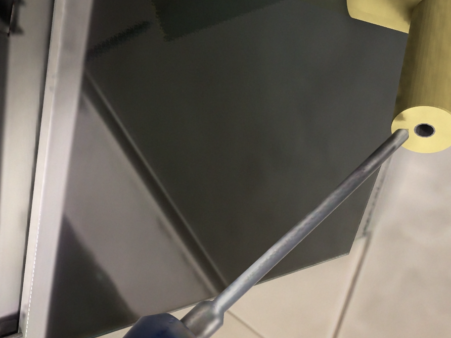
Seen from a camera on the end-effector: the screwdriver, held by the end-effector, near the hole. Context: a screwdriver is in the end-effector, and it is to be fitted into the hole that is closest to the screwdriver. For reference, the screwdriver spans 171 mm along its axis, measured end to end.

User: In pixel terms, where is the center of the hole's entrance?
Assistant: (424, 130)
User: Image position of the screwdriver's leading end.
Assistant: (408, 128)
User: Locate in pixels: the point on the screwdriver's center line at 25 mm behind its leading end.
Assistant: (355, 180)
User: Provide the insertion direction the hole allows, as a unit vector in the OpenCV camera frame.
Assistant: [0.32, -0.74, 0.59]
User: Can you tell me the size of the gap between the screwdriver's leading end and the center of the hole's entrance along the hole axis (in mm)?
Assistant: 2.3
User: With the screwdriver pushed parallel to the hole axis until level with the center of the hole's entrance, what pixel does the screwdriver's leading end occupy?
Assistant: (409, 122)
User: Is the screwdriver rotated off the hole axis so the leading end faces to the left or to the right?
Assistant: Right
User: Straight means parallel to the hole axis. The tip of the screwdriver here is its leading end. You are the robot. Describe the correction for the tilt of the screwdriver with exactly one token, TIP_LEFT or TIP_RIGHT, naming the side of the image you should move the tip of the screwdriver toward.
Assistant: TIP_LEFT
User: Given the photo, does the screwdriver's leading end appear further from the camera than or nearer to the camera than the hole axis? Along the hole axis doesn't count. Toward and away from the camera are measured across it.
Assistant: Nearer
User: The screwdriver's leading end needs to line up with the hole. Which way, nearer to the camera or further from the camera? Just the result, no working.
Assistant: Further
